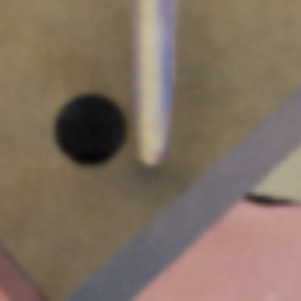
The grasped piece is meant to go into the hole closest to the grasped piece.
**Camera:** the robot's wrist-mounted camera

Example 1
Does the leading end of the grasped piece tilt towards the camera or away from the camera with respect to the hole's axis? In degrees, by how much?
3 degrees towards
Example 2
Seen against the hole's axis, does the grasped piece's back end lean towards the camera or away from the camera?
Away
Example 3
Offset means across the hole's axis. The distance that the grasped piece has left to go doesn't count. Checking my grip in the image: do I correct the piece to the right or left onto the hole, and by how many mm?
Left, 7 mm
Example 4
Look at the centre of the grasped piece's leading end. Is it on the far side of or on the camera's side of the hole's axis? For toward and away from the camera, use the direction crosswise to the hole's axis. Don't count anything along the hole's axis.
Camera's side
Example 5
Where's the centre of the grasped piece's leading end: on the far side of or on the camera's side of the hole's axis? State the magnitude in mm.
3 mm to the camera's side
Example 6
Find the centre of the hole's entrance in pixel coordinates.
[90, 128]
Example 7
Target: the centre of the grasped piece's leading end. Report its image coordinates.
[152, 147]
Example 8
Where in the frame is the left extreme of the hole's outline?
[54, 129]
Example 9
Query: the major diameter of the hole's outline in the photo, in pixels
73
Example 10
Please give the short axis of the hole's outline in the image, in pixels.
70
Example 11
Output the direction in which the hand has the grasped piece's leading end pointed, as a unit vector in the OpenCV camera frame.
[0.00, 0.60, 0.80]
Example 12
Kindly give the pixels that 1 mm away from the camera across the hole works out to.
8.2
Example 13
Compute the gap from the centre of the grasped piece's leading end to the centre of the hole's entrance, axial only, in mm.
2
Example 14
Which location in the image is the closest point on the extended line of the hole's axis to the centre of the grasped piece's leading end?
[90, 124]
